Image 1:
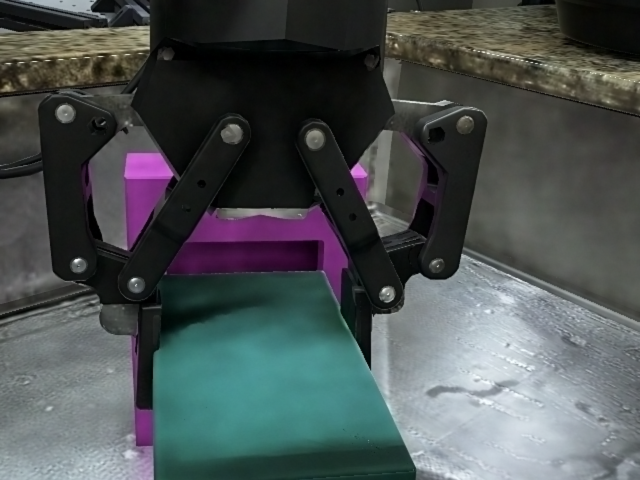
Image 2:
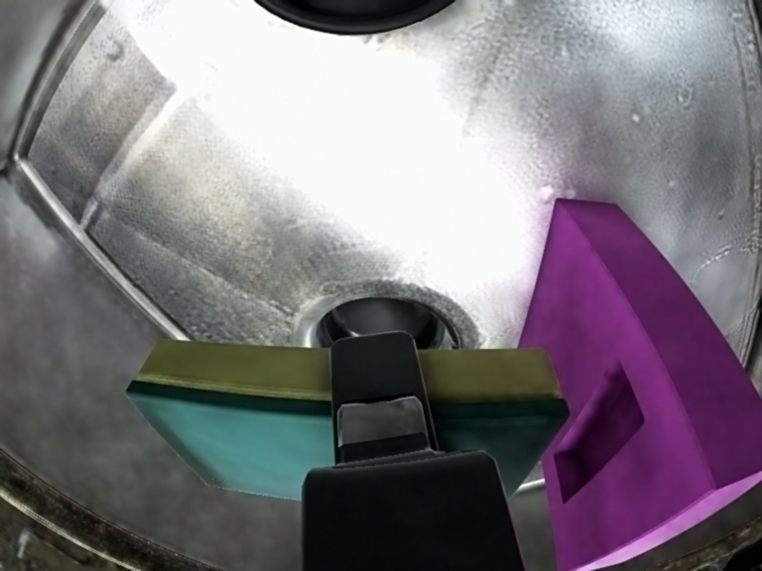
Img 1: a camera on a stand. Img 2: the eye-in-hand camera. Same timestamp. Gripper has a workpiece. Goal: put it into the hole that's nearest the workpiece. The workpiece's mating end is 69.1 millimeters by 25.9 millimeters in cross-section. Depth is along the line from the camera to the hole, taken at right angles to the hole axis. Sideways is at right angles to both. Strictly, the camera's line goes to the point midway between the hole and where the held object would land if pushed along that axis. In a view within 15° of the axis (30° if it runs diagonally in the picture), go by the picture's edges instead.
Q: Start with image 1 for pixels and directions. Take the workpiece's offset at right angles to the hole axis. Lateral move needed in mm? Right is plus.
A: 5.2 mm
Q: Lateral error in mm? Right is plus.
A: -5.2 mm
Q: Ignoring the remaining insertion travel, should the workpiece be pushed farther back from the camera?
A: No.
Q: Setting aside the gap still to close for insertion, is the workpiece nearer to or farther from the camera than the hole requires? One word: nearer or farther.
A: farther
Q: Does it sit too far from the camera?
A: Yes.
